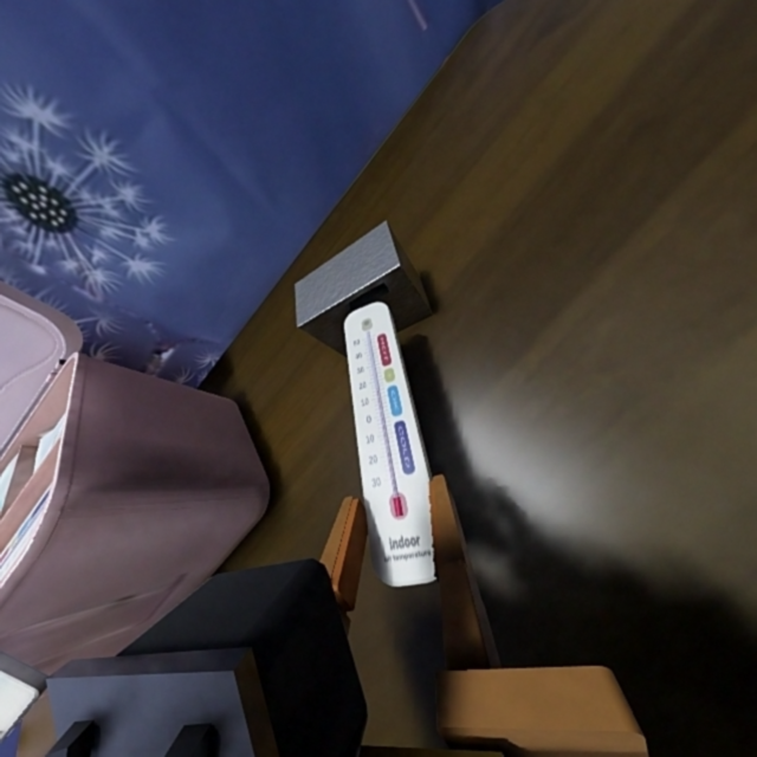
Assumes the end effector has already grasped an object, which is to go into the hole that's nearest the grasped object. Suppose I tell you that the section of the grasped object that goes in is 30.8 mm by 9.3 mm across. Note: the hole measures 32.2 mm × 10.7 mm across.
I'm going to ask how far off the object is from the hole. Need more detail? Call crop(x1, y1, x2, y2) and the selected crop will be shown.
crop(270, 250, 490, 470)
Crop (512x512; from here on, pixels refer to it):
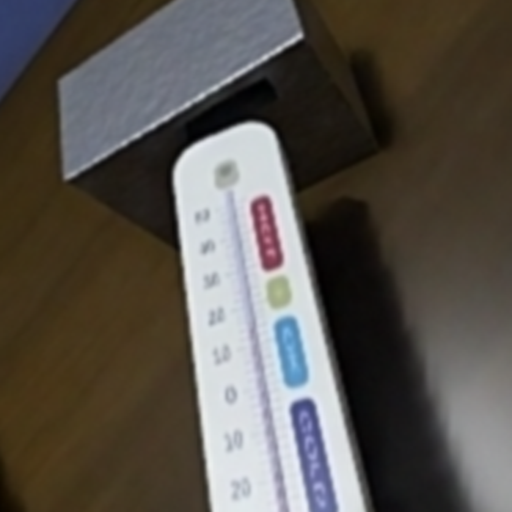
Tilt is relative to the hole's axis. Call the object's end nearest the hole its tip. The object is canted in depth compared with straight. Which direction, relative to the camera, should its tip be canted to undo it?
Toward the camera
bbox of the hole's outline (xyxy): [175, 78, 278, 146]
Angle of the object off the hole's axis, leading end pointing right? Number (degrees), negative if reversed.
1
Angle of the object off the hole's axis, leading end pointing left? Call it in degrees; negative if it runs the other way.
-1
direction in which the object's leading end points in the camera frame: [-0.15, -0.85, 0.51]
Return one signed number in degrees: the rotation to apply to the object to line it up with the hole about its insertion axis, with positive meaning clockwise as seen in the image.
-10
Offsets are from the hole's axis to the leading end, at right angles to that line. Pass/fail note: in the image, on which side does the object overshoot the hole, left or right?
Left
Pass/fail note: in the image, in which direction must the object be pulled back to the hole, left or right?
Right
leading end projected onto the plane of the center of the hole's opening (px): (219, 114)
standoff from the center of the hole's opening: 10 mm
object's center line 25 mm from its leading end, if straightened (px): (239, 213)
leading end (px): (224, 141)
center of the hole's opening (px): (225, 113)
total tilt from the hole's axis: 4°
